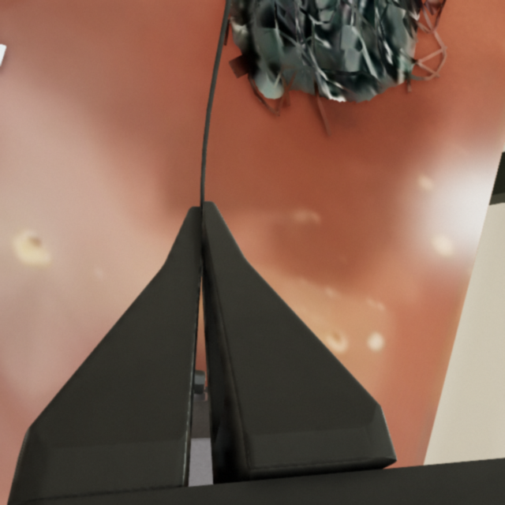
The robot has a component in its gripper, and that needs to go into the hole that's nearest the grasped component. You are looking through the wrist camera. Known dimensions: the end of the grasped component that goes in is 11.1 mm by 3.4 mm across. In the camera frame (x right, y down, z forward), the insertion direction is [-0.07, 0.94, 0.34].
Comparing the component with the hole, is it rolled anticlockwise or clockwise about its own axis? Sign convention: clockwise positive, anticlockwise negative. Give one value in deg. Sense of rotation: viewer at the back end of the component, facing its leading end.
8.9
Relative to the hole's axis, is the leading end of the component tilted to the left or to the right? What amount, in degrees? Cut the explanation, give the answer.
left, 2.5 degrees
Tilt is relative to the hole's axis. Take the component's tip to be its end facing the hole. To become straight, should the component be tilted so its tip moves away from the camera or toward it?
It should be tilted so its tip moves toward the camera.
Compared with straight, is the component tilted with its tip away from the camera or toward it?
It's tilted with its tip away from the camera.
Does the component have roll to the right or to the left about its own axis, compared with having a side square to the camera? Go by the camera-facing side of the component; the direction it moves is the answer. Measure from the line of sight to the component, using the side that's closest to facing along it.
left
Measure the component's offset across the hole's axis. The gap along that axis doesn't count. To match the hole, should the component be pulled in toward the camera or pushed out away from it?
Pulled in
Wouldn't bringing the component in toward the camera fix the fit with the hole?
Yes
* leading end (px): [190, 390]
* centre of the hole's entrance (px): [189, 396]
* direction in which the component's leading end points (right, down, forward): [-0.14, 0.86, 0.49]
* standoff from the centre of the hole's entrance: 0.15 cm
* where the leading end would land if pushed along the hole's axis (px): [190, 393]
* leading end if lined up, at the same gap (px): [189, 393]
